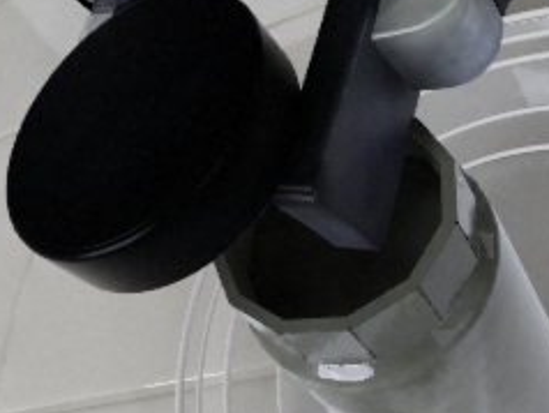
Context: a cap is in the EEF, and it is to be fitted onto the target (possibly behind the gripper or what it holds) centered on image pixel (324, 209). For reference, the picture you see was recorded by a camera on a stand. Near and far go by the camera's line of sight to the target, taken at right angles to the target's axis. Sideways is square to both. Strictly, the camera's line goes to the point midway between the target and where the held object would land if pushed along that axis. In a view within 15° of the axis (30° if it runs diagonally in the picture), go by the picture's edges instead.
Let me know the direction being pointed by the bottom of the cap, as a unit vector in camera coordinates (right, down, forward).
[0.57, 0.54, 0.62]
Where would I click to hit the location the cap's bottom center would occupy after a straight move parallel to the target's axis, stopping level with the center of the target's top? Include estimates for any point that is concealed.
(224, 209)
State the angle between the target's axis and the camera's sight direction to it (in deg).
41
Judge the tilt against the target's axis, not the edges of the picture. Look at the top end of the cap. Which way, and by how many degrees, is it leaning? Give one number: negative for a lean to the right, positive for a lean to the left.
+5°
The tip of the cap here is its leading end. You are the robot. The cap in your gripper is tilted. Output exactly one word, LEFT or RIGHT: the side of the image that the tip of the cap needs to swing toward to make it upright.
LEFT
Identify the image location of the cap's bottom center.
(168, 150)
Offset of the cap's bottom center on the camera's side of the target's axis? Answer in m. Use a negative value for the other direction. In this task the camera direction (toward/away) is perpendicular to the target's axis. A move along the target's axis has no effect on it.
-0.0140
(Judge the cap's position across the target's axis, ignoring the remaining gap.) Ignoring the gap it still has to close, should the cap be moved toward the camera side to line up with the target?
Yes
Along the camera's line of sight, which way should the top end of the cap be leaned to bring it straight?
Away from the camera
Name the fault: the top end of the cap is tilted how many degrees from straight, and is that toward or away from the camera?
2 degrees toward the camera
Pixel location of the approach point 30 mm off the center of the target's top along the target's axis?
(224, 80)
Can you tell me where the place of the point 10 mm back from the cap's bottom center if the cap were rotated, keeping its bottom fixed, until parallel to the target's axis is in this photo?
(130, 109)
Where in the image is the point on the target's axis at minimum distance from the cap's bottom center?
(273, 143)
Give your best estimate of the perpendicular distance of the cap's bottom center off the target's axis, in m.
0.0184
